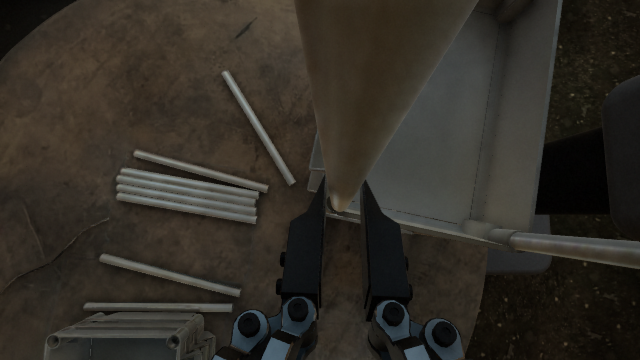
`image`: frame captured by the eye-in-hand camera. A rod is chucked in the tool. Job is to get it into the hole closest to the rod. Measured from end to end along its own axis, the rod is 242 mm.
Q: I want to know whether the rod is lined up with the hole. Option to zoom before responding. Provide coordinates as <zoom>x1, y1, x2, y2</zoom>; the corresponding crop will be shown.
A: <zoom>290, 170, 390, 270</zoom>
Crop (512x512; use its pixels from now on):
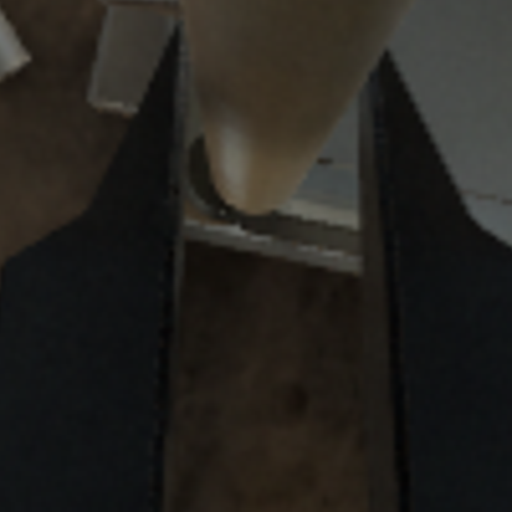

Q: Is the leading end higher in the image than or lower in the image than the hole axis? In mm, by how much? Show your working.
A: Leading end at x=256, y=167, hole at x=234, y=165
Gap along the axis ≈ 2.0 mm
Pushed straight in, it lands at x=255, y=168
Its miss has a component of 2.5 px down in the image
Scale that way ≈ 6.39 px/mm
Offset = 2.5 / 6.39 = 0.4 mm
Answer: Lower, 0.4 mm

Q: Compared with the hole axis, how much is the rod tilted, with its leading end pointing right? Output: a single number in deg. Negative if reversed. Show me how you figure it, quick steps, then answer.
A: Leading end at x=256, y=167
50 mm back along its center line: x=262, y=138
If it were straight, that would be at x=299, y=151
The difference has a component of 37.3 px left
At about 7.93 px/mm, that's 37.3 / 7.93 = 4.7 mm
Its rear end leans asin(4.7 / 50) = 5° that way, so its leading end points right
Answer: 5

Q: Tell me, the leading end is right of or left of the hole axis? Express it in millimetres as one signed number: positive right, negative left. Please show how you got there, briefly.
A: Leading end at x=256, y=167, hole at x=234, y=165
Gap along the axis ≈ 2.0 mm
Pushed straight in, it lands at x=255, y=168
Its miss has a component of 20.8 px right
Scale that way ≈ 6.36 px/mm
Offset = 20.8 / 6.36 = 3.3 mm
Answer: 3.3

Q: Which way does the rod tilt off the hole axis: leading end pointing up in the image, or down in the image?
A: Down

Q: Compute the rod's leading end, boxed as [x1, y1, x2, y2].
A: [210, 121, 302, 213]

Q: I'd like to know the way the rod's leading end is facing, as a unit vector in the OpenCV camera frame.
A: [0.05, 0.14, 0.99]

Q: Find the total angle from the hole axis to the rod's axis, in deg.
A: 6°
